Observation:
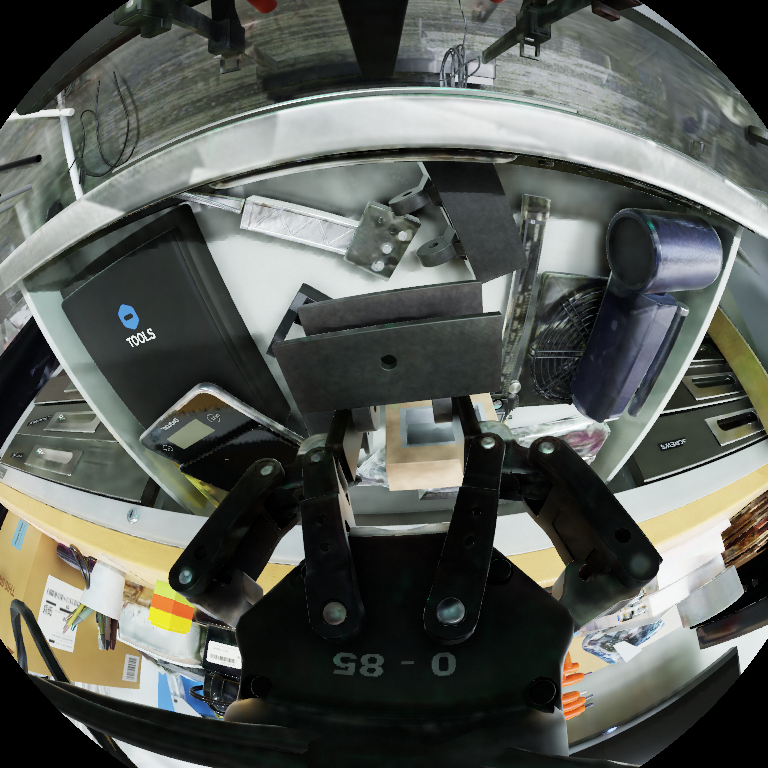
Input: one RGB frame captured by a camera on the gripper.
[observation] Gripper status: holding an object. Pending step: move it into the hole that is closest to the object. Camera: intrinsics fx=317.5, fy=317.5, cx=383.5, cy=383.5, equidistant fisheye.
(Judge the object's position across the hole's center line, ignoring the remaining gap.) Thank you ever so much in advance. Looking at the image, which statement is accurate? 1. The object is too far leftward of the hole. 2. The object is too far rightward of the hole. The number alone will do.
1
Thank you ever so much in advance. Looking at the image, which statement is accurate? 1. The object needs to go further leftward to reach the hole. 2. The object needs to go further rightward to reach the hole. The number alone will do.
2
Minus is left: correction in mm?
19.0 mm
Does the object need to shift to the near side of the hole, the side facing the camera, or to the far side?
far
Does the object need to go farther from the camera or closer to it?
Farther from the camera, by 21.9 mm.
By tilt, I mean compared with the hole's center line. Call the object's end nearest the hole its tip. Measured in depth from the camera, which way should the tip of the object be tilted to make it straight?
Away from the camera
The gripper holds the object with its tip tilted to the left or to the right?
The tip is tilted to the right.
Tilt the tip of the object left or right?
Left
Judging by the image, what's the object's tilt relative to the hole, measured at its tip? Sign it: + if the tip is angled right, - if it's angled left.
5°
